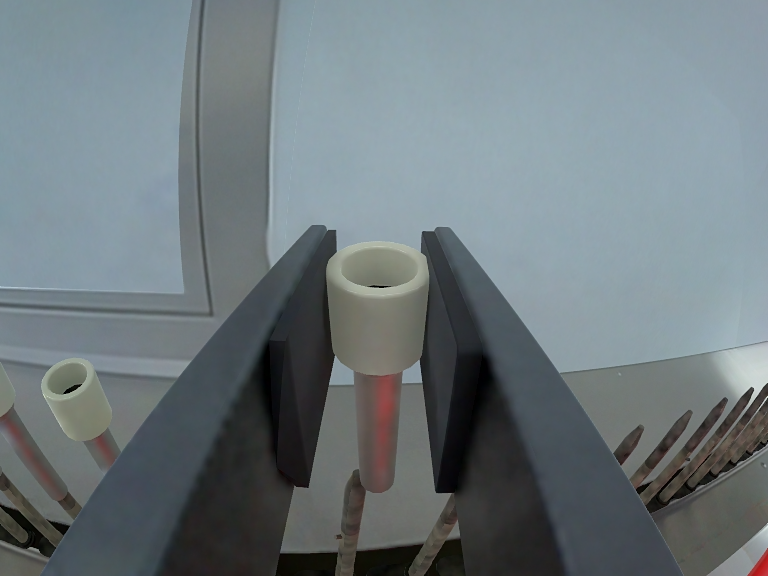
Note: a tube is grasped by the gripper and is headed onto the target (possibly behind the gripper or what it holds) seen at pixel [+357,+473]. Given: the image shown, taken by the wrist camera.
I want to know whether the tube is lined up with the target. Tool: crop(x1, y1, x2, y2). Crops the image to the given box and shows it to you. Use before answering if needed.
crop(320, 440, 450, 570)
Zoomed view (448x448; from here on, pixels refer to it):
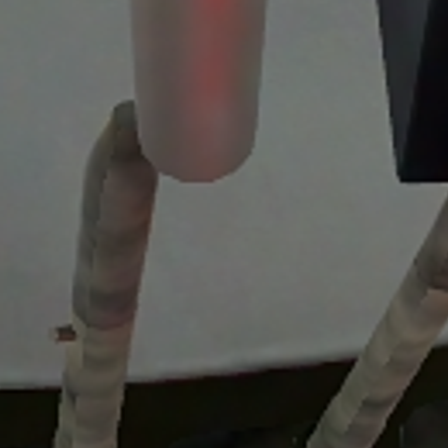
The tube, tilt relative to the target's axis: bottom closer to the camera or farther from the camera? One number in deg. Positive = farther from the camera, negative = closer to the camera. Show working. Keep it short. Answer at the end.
If it were straight, the tube would be seen about 33° from end-on
It's seen about 28° from end-on
Its rear end leans 33 - 28 = 5° closer to the camera, so its bottom points farther from the camera
So: 5
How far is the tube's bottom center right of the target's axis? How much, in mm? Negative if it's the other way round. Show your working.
Bottom at x=197, y=132, target at x=129, y=115
Gap along the axis ≈ 11.6 mm
Pushed straight on, it lands at x=185, y=186
Its miss has a component of 67.3 px right
Scale that way ≈ 9.05 px/mm
Offset = 67.3 / 9.05 = 7.4 mm
So: 7.4
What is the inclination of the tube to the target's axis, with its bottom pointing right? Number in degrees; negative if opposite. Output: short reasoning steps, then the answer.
Bottom at x=197, y=132
20 mm back along its center line: x=197, y=32
If it were straight, that would be at x=220, y=19
The difference has a component of 20.4 px left
At about 10.96 px/mm, that's 20.4 / 10.96 = 1.9 mm
Its rear end leans asin(1.9 / 20) = 5° that way, so its bottom points right
So: 5
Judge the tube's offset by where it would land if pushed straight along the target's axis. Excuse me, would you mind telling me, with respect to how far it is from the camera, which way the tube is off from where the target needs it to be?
Too near the camera
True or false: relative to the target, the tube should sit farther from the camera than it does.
True
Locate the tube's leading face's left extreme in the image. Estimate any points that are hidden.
x=138, y=125
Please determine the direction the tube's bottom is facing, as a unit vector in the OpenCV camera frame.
[-0.02, 0.83, 0.56]
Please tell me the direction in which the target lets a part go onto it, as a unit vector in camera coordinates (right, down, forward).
[-0.12, 0.86, 0.49]
